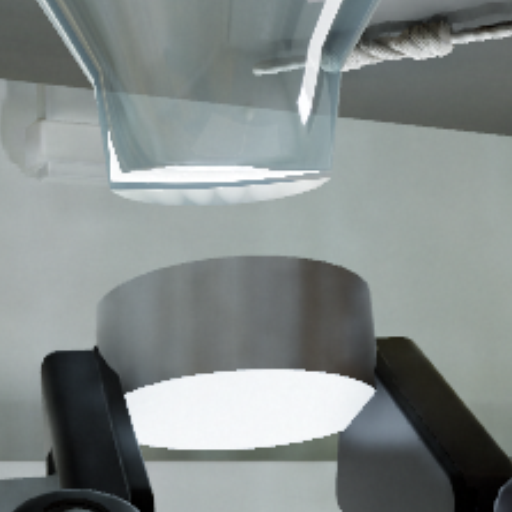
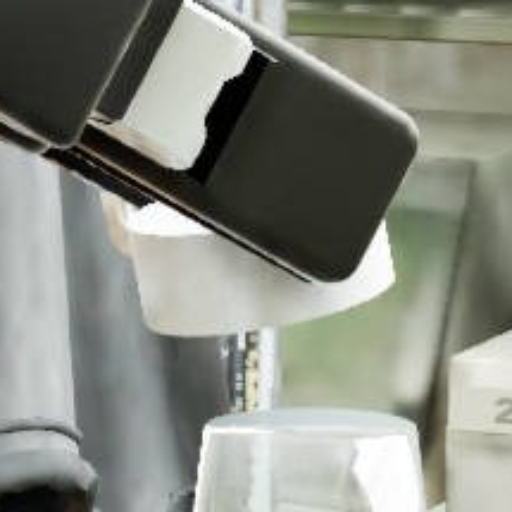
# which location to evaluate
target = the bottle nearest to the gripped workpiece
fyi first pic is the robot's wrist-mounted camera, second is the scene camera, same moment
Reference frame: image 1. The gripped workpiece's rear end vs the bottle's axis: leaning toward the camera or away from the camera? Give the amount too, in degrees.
Toward, 11°
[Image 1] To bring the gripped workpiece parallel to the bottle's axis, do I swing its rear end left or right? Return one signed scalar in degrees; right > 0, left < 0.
-2
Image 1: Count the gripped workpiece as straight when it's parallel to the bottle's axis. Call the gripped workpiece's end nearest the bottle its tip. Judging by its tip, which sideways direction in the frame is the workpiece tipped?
Left
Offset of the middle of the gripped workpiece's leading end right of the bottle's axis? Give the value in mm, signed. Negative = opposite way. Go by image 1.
0.6
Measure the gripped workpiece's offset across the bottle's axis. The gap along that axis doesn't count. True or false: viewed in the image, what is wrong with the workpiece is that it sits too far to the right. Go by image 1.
True
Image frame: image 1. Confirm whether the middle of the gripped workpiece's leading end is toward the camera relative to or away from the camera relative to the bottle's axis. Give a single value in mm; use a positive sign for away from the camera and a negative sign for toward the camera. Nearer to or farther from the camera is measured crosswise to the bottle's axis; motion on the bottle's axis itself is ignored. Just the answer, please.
-5.3
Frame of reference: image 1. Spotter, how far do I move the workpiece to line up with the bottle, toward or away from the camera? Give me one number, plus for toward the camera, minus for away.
-5.3 mm
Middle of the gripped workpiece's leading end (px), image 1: (230, 307)
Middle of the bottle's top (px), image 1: (219, 181)
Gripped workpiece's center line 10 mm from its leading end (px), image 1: (237, 395)
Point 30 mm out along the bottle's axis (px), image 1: (229, 445)
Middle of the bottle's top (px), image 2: (310, 426)
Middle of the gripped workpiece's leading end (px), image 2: (269, 299)
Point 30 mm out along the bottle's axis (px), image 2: (312, 172)
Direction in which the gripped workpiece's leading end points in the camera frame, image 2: [0.17, 0.97, 0.17]
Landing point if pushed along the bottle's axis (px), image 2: (269, 429)
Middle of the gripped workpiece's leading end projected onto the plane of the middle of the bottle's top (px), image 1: (225, 169)
